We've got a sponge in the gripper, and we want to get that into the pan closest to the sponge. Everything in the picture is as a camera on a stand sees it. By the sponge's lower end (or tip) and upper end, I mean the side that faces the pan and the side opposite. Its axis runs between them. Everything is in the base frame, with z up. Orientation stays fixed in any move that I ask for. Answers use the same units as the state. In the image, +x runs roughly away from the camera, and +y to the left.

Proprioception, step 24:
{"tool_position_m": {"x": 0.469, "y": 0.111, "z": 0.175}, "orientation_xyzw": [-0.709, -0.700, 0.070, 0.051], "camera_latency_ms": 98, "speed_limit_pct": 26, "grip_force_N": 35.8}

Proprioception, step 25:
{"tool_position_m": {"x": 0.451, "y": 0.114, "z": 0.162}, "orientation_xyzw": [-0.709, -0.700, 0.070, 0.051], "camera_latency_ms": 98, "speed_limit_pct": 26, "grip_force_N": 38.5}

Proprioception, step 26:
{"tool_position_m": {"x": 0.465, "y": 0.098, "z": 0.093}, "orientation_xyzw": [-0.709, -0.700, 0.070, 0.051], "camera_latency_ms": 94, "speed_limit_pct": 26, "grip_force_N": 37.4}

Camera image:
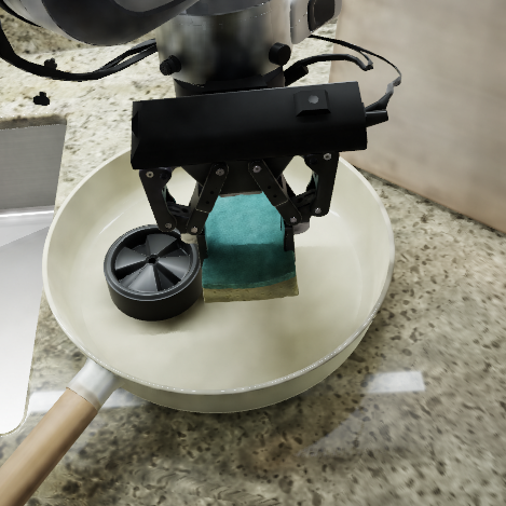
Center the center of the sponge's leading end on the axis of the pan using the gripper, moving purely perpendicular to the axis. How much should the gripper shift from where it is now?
{"x": 0.012, "y": 0.026, "z": 0.000}
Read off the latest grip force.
37.4 N
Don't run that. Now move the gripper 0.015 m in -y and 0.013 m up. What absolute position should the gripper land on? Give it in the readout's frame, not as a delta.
{"x": 0.465, "y": 0.083, "z": 0.106}
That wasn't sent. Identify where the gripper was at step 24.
{"x": 0.469, "y": 0.111, "z": 0.175}
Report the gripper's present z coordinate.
0.093
